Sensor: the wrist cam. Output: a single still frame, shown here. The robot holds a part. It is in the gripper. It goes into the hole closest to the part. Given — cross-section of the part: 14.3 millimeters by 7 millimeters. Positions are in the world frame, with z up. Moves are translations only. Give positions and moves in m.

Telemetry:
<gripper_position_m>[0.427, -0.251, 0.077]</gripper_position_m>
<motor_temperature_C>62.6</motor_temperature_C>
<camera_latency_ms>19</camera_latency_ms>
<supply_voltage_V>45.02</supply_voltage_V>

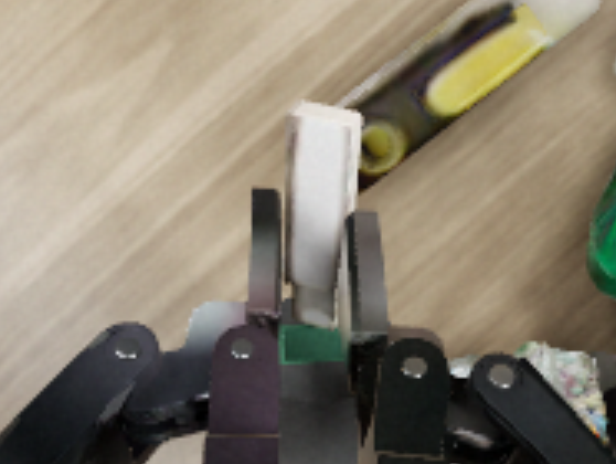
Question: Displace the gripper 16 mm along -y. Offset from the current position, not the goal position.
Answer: [0.000, -0.016, 0.000]
